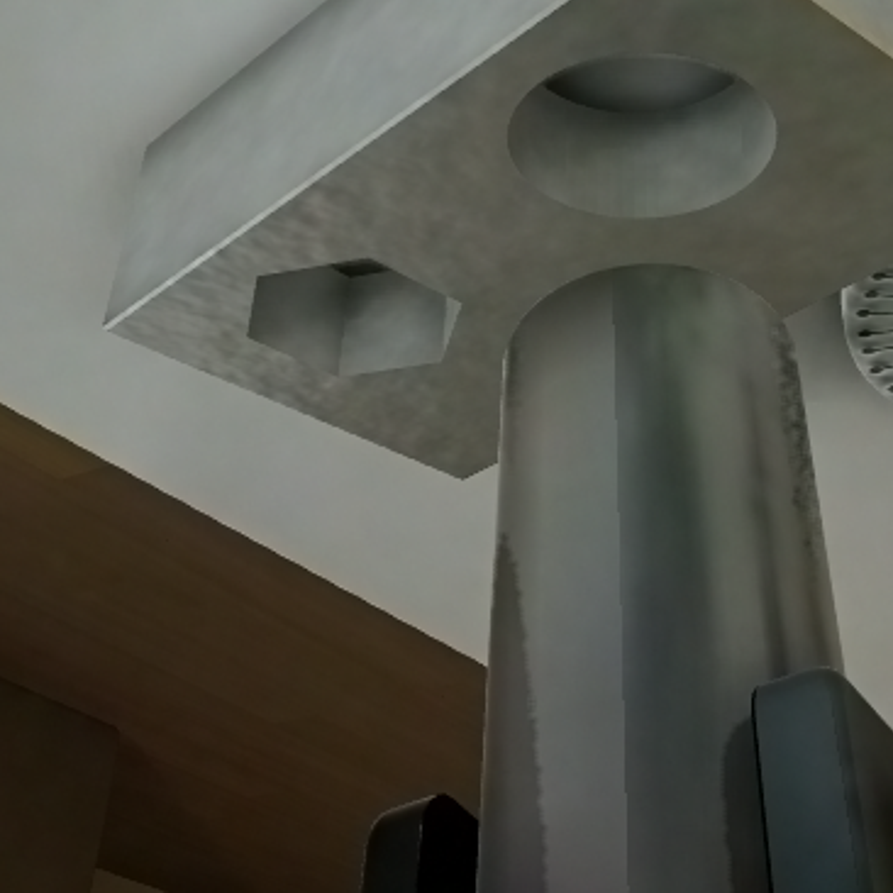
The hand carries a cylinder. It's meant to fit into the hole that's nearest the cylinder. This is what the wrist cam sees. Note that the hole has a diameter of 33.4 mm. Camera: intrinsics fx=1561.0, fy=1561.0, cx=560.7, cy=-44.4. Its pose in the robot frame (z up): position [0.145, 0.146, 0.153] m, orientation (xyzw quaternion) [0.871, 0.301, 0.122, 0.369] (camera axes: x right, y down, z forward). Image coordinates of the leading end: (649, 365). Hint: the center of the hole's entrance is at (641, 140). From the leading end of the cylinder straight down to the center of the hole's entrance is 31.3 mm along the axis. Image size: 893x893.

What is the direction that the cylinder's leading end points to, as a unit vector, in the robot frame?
[0.13, -0.17, -0.98]
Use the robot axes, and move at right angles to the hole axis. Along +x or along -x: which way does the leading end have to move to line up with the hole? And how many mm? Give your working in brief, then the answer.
Move right ≈ -0.1 mm, along [0.75, 0.66, 0.00]
Move farther from the camera ≈ 0.3 mm, along [0.66, -0.75, 0.00]
x: -0.1 × 0.75 + 0.3 × 0.66 = 0.1 mm
Answer: 0.1 mm +x
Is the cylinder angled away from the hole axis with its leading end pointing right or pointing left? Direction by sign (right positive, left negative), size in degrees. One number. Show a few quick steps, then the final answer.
Leading end at (649, 365)
50 mm back along its center line: (673, 827)
If it were straight, that would be at (665, 878)
The difference has a component of 8.6 px right
At about 11.72 px/mm, that's 8.6 / 11.72 = 0.7 mm
Its rear end leans asin(0.7 / 50) = 1° that way, so its leading end points left
Answer: -1
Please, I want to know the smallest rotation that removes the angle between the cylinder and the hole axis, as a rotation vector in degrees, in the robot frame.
[10, 8, 0]
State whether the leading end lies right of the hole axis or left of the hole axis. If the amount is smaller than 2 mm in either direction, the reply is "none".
none
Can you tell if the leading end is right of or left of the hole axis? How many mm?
0.1 mm right
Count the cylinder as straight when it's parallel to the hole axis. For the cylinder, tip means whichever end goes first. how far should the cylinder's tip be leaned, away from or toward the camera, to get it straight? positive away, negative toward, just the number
-12°
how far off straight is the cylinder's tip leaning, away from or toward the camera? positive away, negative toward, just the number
+12°
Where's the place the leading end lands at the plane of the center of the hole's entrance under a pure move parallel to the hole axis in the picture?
(642, 139)
